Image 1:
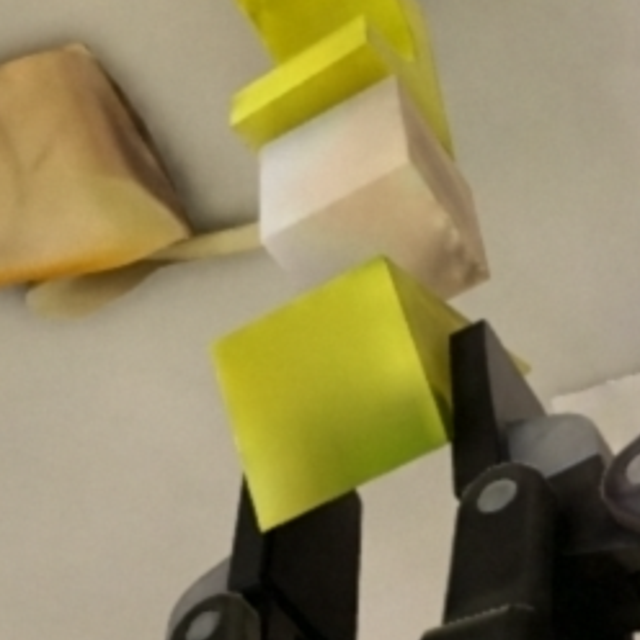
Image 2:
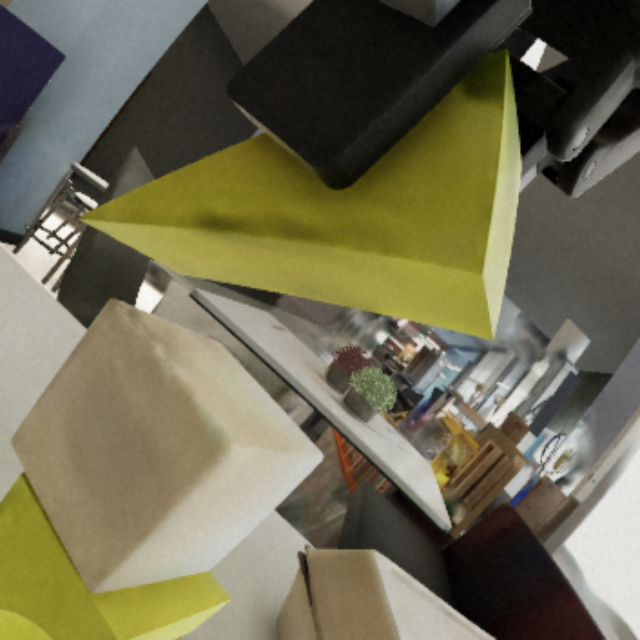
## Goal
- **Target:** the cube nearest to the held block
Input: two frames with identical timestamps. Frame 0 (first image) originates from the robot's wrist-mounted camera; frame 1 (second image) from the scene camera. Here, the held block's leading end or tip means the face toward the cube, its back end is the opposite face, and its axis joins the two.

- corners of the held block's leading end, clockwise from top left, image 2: [78, 219], [482, 273], [493, 341], [182, 275]

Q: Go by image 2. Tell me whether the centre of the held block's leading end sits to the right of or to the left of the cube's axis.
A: left

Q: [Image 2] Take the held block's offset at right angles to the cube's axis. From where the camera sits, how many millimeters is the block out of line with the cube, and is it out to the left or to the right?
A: 3.5 mm, to the left

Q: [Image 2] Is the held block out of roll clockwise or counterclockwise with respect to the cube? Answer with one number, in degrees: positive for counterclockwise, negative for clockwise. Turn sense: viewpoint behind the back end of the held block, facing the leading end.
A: 0

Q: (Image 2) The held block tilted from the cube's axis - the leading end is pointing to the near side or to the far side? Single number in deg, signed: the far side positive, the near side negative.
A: -15
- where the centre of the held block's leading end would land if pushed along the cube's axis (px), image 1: [380, 293]
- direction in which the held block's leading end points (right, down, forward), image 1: [-0.32, -0.88, 0.35]

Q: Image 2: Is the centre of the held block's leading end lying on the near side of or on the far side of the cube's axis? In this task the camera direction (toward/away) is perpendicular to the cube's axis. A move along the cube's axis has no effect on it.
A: far side

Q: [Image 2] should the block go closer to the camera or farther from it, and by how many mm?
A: closer to the camera, 5.8 mm
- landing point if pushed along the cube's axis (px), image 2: [213, 358]
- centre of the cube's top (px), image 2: [225, 380]
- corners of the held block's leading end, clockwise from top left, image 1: [207, 345], [383, 253], [531, 366], [391, 433]
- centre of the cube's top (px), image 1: [378, 261]

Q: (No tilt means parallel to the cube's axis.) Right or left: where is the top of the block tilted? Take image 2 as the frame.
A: left
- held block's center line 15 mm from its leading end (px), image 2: [309, 181]
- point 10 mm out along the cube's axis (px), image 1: [383, 298]
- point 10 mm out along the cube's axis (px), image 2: [271, 326]
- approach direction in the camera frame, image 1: [-0.13, -0.68, 0.72]
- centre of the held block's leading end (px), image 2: [283, 272]
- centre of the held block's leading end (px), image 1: [388, 357]
